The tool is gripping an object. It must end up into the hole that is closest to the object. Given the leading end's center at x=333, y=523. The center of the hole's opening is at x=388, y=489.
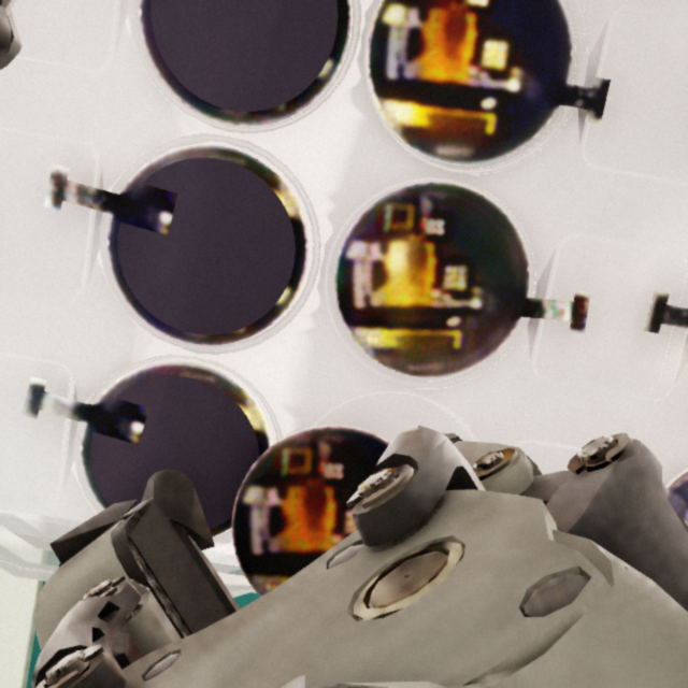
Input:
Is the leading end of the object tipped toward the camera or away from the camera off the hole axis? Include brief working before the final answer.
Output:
If it were straight, the object would be seen about 24° from end-on
It's seen about 16° from end-on
Its tail end leans 24 - 16 = 8° toward the camera, so its leading end points away from the camera
Final answer: away
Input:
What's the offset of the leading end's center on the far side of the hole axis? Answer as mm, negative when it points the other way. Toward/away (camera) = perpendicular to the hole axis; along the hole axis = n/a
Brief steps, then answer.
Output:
Leading end at x=333, y=523, hole at x=388, y=489
Gap along the axis ≈ 13.1 mm
Pushed straight in, it lands at x=331, y=501
Its miss has a component of 3.5 px away from the camera
Scale that way ≈ 3.84 px/mm
Offset = 3.5 / 3.84 = 0.9 mm
Final answer: 0.9
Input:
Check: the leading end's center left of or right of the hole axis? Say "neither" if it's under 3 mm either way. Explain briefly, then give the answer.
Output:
Leading end at x=333, y=523, hole at x=388, y=489
Gap along the axis ≈ 13.1 mm
Pushed straight in, it lands at x=331, y=501
Its miss has a component of 58.0 px left
Scale that way ≈ 4.08 px/mm
Offset = 58.0 / 4.08 = 14.2 mm
Final answer: left
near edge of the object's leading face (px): x=317, y=425
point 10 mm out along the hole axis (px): x=392, y=505
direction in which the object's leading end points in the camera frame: [-0.02, -0.04, 1.00]
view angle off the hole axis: 22 degrees
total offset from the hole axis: 14.3 mm
